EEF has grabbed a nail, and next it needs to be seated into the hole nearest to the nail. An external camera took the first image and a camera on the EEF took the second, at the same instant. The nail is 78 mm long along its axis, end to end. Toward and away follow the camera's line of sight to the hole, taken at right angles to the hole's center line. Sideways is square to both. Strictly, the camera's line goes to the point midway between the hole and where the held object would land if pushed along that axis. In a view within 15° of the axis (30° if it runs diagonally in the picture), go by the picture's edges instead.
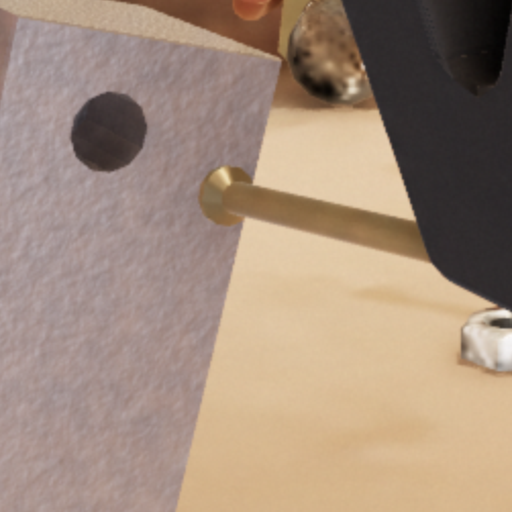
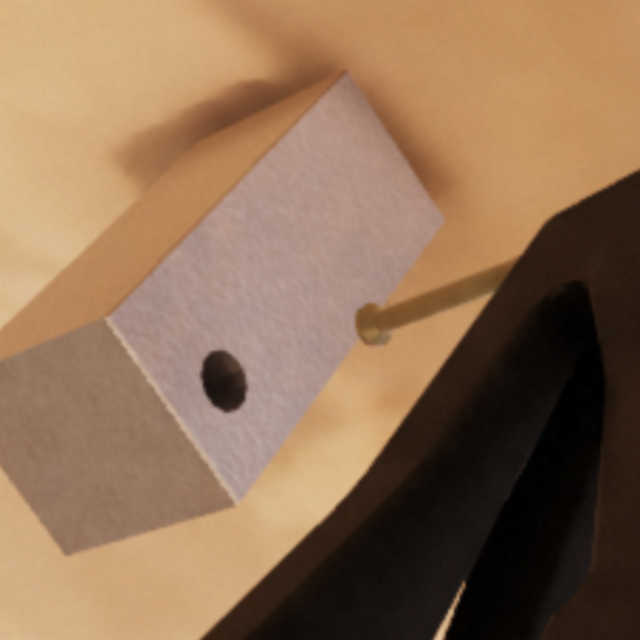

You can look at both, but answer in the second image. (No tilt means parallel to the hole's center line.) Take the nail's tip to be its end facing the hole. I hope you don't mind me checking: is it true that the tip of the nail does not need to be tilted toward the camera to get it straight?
No

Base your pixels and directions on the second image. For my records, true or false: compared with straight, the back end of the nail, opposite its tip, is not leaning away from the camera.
True

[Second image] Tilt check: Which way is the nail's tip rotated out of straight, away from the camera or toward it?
The tip is rotated 8° away from the camera.
